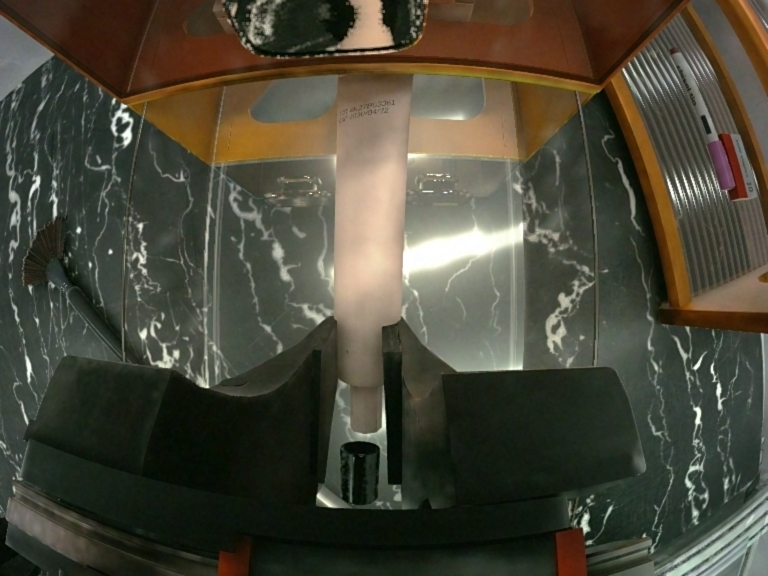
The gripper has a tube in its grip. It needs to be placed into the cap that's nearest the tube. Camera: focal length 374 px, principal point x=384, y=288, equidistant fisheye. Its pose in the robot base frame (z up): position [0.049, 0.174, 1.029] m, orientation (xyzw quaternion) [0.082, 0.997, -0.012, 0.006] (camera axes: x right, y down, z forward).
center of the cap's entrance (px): x=360, y=447
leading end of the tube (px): x=365, y=426
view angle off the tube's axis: 62°
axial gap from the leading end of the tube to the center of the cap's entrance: 10.6 mm
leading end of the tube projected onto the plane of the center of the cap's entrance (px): x=365, y=449

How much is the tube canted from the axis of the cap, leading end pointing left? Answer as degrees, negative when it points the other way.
-1

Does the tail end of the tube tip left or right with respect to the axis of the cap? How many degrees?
left, 1°

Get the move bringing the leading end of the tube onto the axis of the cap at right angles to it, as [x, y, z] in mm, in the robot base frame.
[2.3, -0.4, -1.9]

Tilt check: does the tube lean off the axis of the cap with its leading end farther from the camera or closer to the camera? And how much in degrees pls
farther, 9°

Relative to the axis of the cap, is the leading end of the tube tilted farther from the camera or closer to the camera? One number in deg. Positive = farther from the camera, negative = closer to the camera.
9

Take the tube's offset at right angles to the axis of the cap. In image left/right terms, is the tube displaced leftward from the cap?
No

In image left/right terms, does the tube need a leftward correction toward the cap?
Yes

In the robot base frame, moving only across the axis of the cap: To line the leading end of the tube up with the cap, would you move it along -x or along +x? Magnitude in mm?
+x, 2.3 mm

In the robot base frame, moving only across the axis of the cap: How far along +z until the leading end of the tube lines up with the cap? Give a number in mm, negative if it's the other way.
-1.9

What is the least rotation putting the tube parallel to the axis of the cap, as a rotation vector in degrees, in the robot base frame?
[9, -2, 0]

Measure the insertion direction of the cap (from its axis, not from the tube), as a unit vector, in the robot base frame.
[0.19, 0.98, 0.02]
